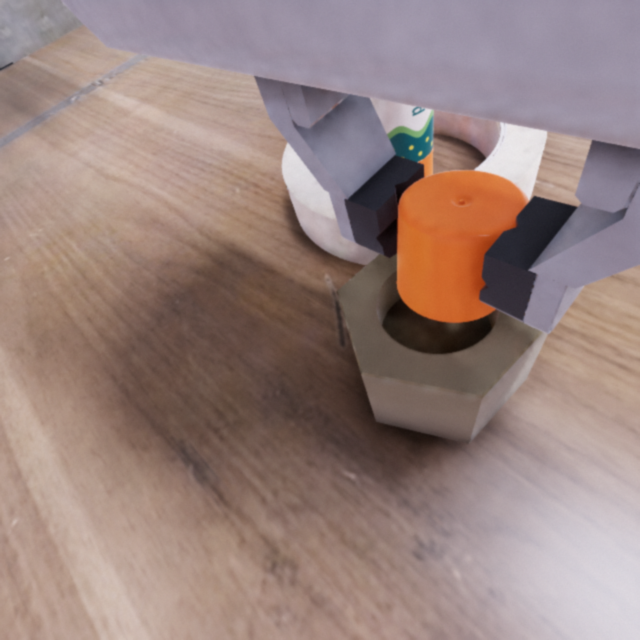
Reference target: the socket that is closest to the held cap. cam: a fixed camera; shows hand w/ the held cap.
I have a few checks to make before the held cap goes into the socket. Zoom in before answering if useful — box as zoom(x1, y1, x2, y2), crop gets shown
zoom(330, 140, 630, 440)
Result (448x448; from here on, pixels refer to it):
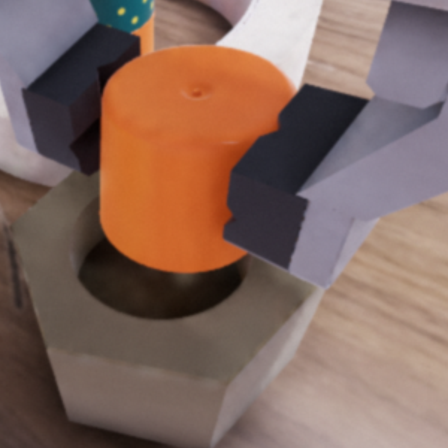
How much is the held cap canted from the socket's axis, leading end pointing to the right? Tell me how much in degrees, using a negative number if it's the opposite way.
-3
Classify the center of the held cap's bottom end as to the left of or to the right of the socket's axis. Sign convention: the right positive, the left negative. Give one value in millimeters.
3.3
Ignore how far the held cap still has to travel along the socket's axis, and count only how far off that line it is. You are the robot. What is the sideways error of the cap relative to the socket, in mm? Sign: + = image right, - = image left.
+3.3 mm
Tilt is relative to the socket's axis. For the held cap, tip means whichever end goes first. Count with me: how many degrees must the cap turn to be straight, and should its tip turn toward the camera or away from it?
8 degrees, away from the camera.
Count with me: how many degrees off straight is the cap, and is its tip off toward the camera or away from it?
8 degrees, toward the camera.
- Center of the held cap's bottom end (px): [178, 214]
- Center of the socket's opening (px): [157, 242]
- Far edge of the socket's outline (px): [161, 176]
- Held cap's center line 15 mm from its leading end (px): [189, 143]
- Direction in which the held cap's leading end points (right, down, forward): [0.14, 0.66, 0.74]
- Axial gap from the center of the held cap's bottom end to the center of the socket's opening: 7.7 mm
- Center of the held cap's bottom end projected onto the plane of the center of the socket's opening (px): [176, 240]
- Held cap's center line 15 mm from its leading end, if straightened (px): [183, 152]
